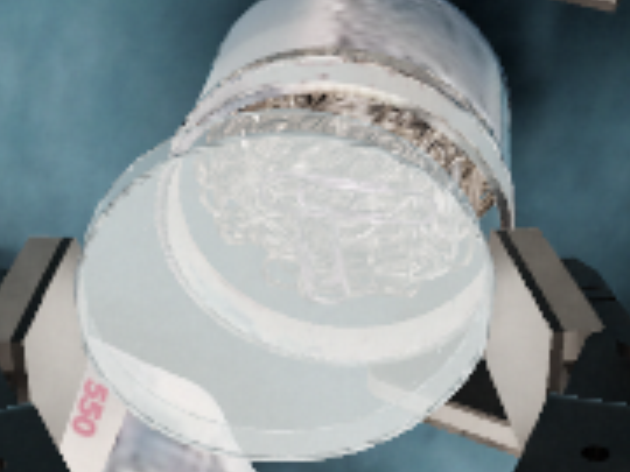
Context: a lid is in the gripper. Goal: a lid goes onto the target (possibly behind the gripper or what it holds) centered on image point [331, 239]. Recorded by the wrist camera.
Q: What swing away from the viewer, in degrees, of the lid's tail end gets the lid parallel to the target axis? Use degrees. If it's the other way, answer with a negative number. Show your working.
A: If it were straight, the lid would be seen about 43° from end-on
It's seen about 38° from end-on
Its tail end leans 43 - 38 = 5° toward the viewer, so its leading end points away from the viewer
Answer: 5
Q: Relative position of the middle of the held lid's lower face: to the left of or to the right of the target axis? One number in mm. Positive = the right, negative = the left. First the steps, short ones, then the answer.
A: Leading end at (284, 288), target at (331, 239)
Gap along the axis ≈ 11.8 mm
Pushed straight on, it lands at (296, 240)
Its miss has a component of 33.7 px to the left
Scale that way ≈ 6.32 px/mm
Offset = 33.7 / 6.32 = 5.3 mm
Answer: -5.3
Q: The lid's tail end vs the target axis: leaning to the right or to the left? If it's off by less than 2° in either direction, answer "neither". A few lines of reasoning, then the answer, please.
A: Leading end at (284, 288)
10 mm back along its center line: (285, 331)
If it were straight, that would be at (272, 334)
The difference has a component of 11.9 px to the right
At about 7.03 px/mm, that's 11.9 / 7.03 = 1.7 mm
Its tail end leans asin(1.7 / 10) = 10° that way, so its leading end points to the left
Answer: right
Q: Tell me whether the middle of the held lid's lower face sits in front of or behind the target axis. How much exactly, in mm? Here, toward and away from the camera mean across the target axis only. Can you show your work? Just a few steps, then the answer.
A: Leading end at (284, 288), target at (331, 239)
Gap along the axis ≈ 11.8 mm
Pushed straight on, it lands at (296, 240)
Its miss has a component of 8.1 px away from the viewer
Scale that way ≈ 4.85 px/mm
Offset = 8.1 / 4.85 = 1.7 mm
Answer: 1.7 mm behind
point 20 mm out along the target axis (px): (313, 326)
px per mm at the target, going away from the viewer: 4.9
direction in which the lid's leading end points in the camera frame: [-0.02, -0.44, 0.90]
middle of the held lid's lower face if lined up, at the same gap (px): (321, 288)
